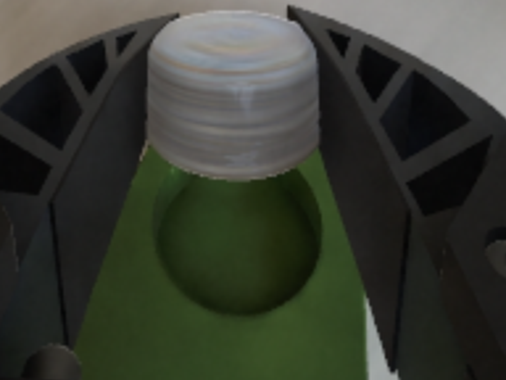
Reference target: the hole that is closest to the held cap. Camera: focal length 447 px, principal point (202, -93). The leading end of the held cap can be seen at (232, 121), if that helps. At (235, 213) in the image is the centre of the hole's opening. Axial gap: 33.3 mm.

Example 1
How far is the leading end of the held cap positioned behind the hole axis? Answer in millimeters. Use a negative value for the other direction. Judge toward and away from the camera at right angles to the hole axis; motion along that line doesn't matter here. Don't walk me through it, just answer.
-0.6
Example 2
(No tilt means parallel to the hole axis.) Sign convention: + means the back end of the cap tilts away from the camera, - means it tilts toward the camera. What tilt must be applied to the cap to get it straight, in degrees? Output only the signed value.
-17
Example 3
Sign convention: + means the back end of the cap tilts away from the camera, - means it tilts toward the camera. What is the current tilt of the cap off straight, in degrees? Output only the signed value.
+17
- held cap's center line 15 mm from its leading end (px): (232, 59)
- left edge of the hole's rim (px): (152, 210)
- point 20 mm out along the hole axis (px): (235, 159)
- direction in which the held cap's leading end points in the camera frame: [0.02, 1.00, 0.09]
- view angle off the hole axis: 33°
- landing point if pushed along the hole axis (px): (234, 215)
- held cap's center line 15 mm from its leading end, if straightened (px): (232, 71)
